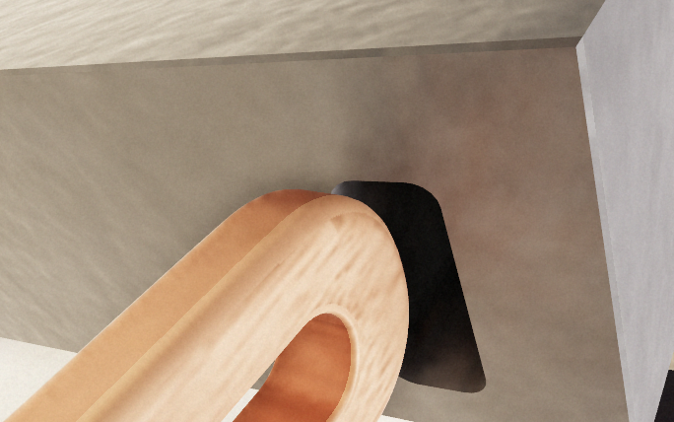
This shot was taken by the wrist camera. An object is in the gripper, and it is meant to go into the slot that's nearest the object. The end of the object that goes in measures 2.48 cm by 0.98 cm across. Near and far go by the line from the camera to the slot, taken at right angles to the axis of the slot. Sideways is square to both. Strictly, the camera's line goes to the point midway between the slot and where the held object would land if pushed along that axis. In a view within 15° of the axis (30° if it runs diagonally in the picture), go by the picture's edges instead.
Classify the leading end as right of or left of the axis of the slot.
Left
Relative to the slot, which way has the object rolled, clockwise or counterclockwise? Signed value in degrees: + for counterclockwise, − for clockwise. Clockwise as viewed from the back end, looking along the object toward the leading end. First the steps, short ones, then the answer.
Across its leading end, its midline runs from (334, 243) to (409, 256)
Matched to the slot, that would run from (335, 243) to (409, 255)
So it's rolled about 1° clockwise
So: -1
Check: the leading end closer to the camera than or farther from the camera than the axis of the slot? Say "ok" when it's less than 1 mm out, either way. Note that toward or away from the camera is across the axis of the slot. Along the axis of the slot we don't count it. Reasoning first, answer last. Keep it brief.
Leading end at (371, 249), slot at (409, 293)
Gap along the axis ≈ 2.1 mm
Pushed straight in, it lands at (380, 236)
Its miss has a component of 30.1 px closer to the camera
Scale that way ≈ 6.57 px/mm
Offset = 30.1 / 6.57 = 4.6 mm
So: Closer
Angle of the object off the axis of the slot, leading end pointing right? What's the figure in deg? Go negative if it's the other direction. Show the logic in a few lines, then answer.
Leading end at (371, 249)
10 mm back along its center line: (312, 316)
If it were straight, that would be at (320, 318)
The difference has a component of 8.0 px left
At about 11.22 px/mm, that's 8.0 / 11.22 = 0.7 mm
Its back end leans asin(0.7 / 10) = 4° that way, so its leading end points right
So: 4
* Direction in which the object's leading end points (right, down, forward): [0.52, -0.57, 0.64]
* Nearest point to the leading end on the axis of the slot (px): (400, 306)
